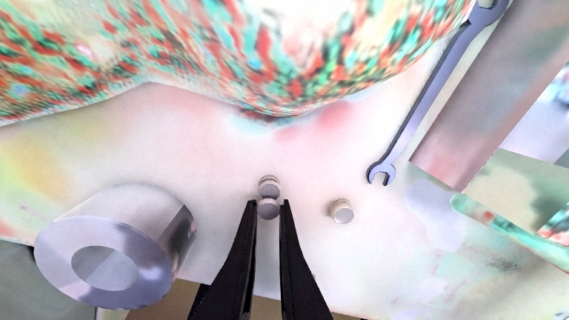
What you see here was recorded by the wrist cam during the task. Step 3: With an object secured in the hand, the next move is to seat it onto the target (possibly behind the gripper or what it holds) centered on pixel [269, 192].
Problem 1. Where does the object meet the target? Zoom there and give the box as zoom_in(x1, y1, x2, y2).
zoom_in(230, 160, 330, 260)
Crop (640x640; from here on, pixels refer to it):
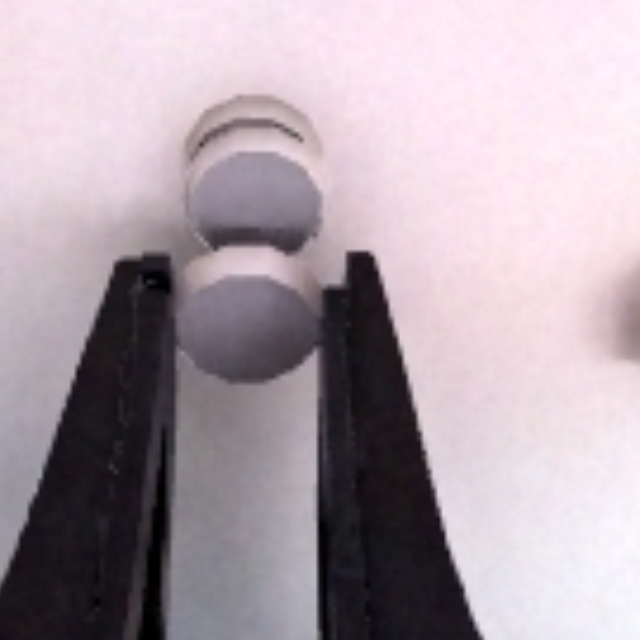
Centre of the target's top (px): (256, 207)
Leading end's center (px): (248, 300)
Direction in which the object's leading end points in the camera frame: [-0.04, -0.46, 0.89]
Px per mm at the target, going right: 9.3

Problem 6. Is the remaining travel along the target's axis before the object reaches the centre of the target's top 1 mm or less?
No
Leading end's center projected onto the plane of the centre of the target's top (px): (251, 255)

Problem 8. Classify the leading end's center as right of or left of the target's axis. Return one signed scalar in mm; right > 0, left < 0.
-0.1

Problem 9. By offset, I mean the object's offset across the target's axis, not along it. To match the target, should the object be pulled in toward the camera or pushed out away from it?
Pulled in

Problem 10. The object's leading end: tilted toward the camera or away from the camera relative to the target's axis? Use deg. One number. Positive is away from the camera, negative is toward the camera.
-5
